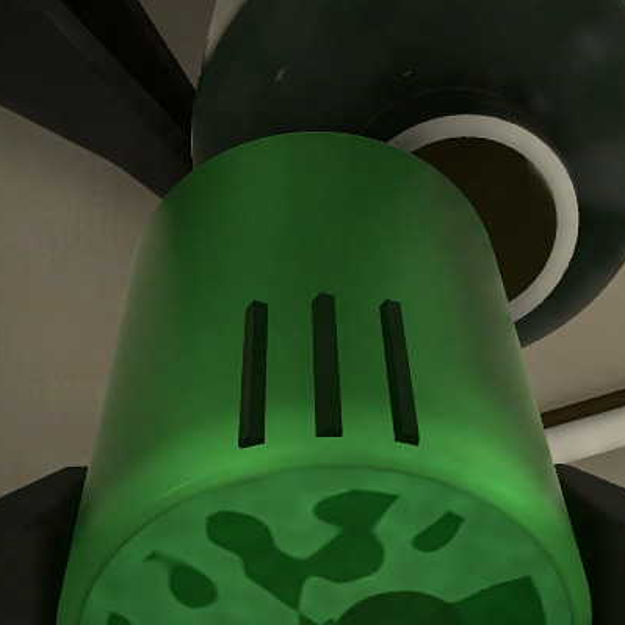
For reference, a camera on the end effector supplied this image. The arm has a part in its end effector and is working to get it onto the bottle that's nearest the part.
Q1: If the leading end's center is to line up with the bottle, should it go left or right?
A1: right
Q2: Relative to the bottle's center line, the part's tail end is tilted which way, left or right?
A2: left
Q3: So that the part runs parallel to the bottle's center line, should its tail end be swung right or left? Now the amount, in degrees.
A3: 2 degrees right
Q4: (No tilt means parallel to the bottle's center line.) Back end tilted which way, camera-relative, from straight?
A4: Away from the camera.
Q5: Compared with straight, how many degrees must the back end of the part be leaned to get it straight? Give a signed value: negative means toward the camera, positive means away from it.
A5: -8°
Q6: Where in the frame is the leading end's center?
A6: (315, 295)
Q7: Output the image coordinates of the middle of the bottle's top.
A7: (462, 233)
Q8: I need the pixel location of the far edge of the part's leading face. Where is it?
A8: (352, 434)
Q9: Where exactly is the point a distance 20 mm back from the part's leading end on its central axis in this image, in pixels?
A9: (319, 422)
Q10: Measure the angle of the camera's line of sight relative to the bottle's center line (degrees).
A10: 23
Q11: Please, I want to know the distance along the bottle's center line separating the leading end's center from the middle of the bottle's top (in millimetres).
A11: 7
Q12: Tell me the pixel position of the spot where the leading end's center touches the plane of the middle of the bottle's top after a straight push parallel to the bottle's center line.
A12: (313, 266)
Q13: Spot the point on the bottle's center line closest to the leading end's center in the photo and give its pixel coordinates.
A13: (472, 259)
